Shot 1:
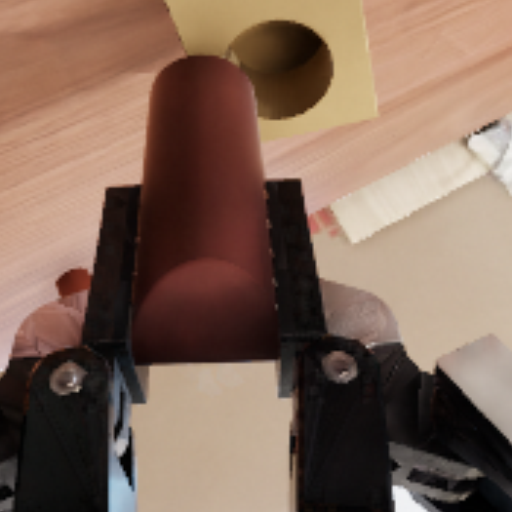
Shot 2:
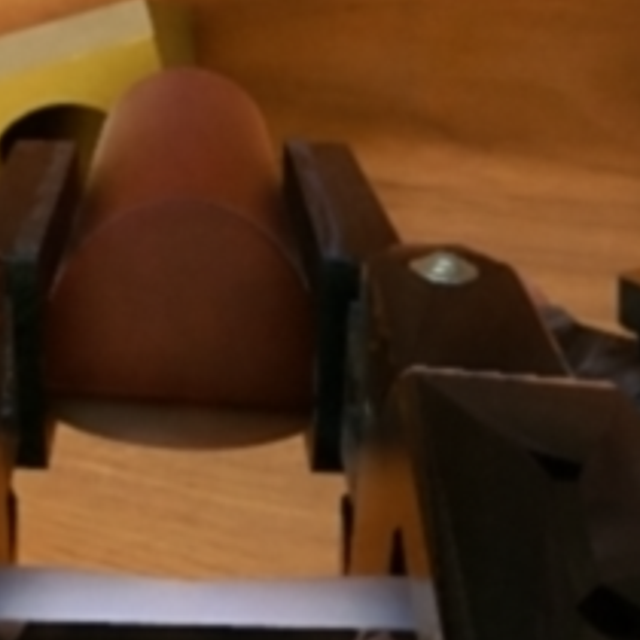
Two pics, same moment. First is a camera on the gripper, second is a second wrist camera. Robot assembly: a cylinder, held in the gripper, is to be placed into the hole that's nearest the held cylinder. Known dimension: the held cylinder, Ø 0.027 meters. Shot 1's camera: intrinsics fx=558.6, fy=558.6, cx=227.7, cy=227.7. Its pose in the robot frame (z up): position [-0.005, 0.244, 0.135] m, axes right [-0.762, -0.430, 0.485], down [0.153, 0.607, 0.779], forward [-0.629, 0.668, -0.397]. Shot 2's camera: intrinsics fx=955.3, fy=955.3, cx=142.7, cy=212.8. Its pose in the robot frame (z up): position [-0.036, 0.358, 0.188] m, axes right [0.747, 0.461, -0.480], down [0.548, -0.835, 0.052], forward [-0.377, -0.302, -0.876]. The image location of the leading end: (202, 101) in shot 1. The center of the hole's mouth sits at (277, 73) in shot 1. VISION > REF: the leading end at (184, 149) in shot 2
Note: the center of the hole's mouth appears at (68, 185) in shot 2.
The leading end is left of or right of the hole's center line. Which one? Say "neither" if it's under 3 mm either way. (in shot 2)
Right
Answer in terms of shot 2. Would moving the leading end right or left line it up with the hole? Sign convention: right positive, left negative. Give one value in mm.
-19.2
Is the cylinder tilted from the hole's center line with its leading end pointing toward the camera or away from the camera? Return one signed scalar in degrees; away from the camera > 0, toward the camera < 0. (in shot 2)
1
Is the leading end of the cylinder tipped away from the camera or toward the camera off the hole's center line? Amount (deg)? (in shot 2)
Away, 1 deg
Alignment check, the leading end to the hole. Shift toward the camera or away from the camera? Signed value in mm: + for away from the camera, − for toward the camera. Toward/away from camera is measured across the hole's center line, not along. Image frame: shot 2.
5.5
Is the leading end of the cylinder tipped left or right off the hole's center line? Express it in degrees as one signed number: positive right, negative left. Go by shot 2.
5
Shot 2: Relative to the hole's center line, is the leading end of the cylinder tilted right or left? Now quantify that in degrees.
Right, 5 deg
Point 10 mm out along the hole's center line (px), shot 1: (277, 96)
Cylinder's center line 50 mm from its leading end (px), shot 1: (205, 249)
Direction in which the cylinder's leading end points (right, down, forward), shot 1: [-0.04, -0.73, 0.68]
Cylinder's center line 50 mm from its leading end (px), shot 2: (181, 276)
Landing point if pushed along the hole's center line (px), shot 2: (183, 145)
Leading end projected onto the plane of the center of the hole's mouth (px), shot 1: (203, 96)
